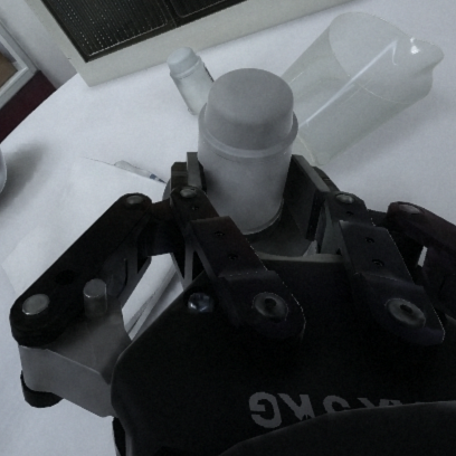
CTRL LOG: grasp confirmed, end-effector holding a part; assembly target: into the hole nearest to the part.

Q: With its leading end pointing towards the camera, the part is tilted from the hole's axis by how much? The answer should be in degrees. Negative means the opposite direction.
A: 1
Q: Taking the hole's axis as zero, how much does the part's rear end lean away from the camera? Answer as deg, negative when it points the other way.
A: 1
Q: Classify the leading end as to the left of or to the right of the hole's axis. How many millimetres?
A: 0.4 mm right
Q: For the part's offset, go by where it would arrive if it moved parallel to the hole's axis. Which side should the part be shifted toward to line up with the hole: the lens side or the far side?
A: the lens side
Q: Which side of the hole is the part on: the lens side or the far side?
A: the far side
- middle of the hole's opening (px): (235, 203)
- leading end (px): (237, 195)
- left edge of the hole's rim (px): (192, 200)
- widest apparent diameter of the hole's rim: 90 px
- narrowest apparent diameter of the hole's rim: 77 px
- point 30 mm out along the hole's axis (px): (237, 169)
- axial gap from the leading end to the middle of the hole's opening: 6.2 mm
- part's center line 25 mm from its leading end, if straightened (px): (238, 166)
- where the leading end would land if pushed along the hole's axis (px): (236, 201)
